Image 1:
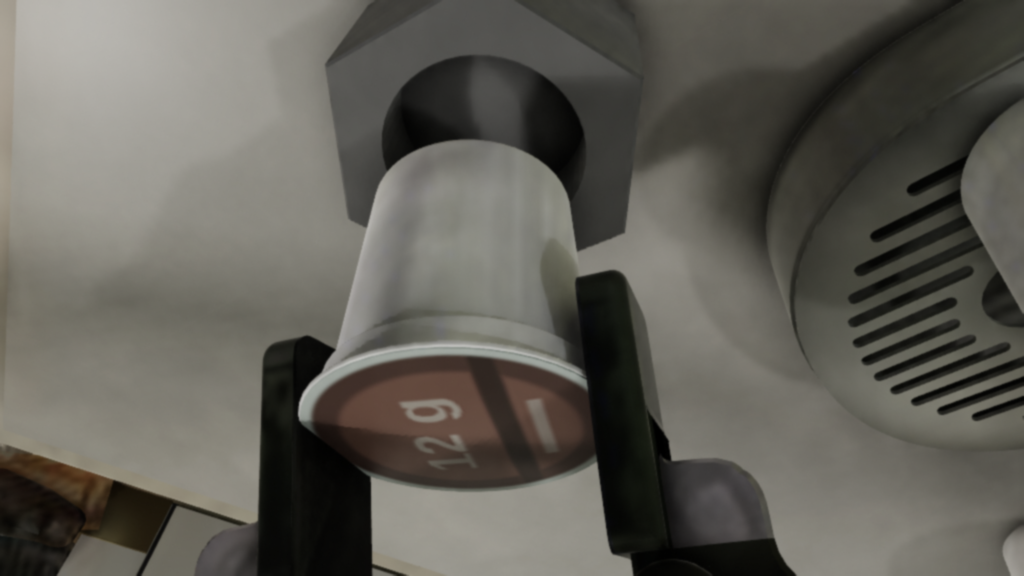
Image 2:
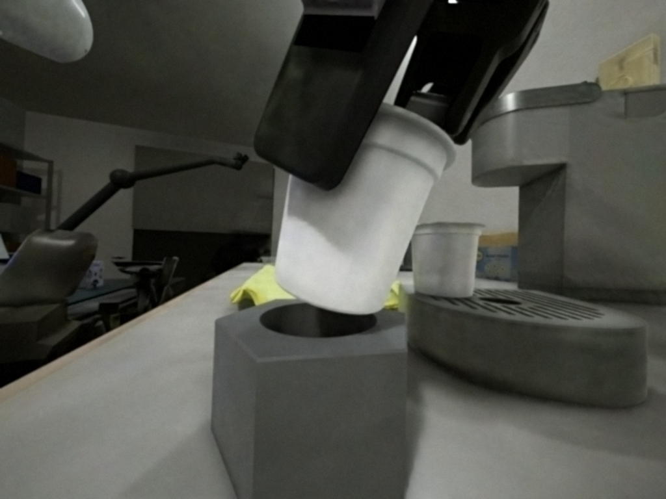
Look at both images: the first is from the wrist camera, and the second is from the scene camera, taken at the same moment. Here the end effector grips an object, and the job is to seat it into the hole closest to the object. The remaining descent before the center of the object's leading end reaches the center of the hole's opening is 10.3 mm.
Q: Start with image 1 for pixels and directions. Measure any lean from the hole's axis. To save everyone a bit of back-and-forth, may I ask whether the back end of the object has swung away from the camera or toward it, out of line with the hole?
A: Away

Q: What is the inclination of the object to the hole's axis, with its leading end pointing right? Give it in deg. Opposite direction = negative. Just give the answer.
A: -7

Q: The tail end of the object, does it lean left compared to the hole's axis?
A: no

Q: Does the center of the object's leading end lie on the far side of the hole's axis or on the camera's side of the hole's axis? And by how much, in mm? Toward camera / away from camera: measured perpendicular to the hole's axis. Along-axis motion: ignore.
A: far side, 6 mm

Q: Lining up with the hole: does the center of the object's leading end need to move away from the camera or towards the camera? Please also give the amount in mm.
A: towards, 6 mm
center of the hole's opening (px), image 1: (483, 155)
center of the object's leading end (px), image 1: (473, 208)
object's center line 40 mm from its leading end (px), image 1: (463, 399)
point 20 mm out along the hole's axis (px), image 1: (470, 210)
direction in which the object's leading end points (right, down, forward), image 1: [0.01, -0.80, 0.60]
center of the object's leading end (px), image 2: (329, 288)
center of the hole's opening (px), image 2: (319, 315)
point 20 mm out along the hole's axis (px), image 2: (321, 258)
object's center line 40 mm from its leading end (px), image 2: (363, 164)
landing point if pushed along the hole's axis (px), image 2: (328, 320)
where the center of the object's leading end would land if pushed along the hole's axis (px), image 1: (479, 181)

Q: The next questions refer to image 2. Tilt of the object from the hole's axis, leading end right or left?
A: left

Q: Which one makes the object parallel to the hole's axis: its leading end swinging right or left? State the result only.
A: right
